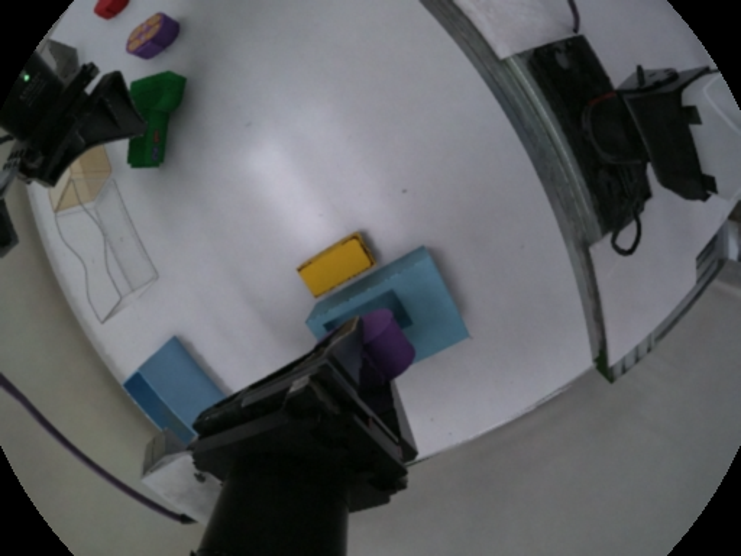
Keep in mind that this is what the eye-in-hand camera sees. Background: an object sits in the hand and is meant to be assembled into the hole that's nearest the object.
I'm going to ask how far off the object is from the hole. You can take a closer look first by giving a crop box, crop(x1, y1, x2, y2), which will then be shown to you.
crop(300, 220, 450, 370)
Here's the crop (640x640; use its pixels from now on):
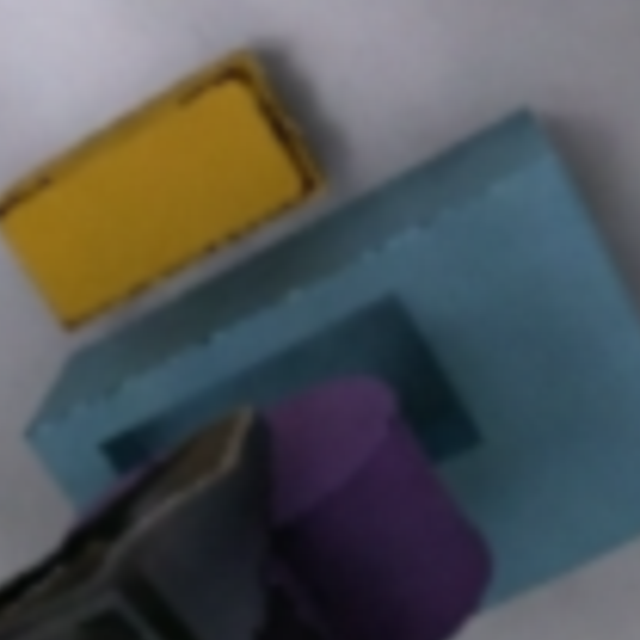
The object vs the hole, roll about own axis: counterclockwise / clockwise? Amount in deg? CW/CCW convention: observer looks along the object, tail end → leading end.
0.2° counterclockwise
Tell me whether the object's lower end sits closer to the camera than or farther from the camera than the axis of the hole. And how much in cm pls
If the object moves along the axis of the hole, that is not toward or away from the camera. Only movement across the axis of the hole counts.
0.63 cm closer
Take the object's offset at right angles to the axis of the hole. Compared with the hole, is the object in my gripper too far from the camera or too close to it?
It's too close to the camera.
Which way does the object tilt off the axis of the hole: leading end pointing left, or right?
right
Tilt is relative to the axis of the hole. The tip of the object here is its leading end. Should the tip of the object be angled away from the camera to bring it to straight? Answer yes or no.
yes
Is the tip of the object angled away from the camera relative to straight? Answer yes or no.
no
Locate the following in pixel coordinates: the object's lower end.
(286, 490)
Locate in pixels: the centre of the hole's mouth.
(288, 444)
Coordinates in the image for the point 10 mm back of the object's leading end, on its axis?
(276, 525)
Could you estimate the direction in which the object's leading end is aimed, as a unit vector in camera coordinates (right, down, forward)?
[0.15, -0.40, 0.90]
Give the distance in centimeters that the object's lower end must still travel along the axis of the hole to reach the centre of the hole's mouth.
Can't tell exactly from this far: roughly 2.50 to 4.90 cm. A closer look would settle it.
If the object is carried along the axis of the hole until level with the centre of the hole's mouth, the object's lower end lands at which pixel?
(295, 416)
